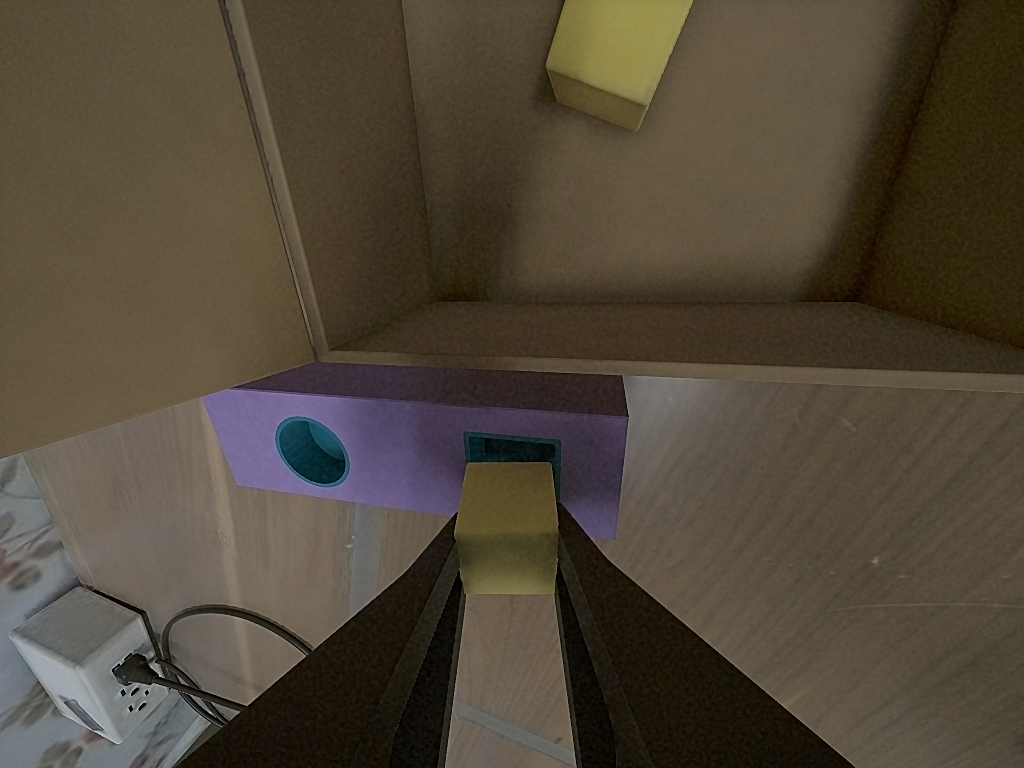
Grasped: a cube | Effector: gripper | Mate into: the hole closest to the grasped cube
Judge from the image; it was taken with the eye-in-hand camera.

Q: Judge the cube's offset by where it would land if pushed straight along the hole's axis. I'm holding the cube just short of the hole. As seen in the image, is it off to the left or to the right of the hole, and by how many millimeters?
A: To the right, 1 mm
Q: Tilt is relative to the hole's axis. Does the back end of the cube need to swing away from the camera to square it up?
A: No
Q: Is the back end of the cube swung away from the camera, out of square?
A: Yes
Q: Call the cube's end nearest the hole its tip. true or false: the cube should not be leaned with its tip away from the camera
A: false
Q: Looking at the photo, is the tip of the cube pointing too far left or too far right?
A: It's pointing too far left.
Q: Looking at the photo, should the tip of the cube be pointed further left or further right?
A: It should be pointed further right.
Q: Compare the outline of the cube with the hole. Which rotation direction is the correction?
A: Counterclockwise
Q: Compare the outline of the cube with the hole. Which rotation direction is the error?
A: Clockwise
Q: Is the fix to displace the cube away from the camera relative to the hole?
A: No
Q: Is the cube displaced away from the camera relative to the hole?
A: Yes
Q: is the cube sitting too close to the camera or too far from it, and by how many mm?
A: too far from the camera, 2 mm
